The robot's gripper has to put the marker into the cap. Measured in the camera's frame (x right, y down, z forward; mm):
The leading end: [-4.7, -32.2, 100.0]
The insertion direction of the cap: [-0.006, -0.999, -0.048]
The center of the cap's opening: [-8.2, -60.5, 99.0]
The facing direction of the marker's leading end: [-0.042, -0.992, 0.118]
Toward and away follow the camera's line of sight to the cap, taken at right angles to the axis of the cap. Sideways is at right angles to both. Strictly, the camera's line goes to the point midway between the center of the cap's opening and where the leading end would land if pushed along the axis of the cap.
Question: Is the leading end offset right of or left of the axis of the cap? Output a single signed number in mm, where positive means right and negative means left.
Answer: 3.4
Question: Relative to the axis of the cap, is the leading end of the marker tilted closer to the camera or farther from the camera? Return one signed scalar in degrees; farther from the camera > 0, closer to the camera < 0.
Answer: 10
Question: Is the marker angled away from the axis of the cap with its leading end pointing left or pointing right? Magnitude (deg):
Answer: Left, 2°
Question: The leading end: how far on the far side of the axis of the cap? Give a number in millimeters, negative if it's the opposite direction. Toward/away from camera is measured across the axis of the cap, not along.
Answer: -0.5
